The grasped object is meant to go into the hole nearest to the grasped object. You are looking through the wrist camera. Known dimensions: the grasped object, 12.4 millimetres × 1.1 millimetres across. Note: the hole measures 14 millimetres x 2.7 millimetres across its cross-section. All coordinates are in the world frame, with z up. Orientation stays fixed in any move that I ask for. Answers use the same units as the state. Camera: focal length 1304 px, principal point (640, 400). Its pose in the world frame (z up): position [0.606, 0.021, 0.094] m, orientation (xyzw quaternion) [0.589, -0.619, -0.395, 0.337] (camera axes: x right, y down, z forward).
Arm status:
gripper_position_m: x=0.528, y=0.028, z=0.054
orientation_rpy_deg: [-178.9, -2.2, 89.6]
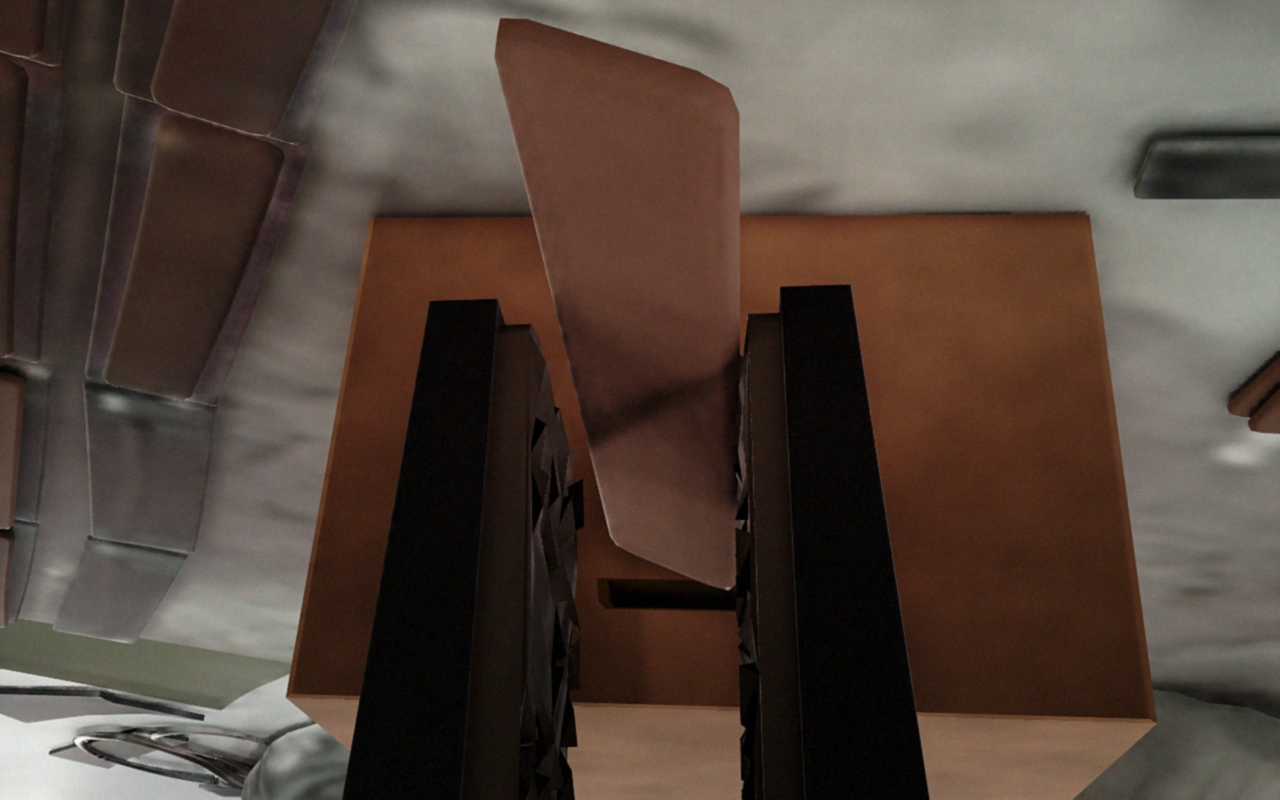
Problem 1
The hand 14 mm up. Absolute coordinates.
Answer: x=0.528, y=0.028, z=0.068
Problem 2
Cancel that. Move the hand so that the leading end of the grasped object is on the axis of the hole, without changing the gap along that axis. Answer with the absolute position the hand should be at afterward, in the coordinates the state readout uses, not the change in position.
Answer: x=0.528, y=0.028, z=0.054
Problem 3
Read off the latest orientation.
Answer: [-178.9, -2.2, 89.6]
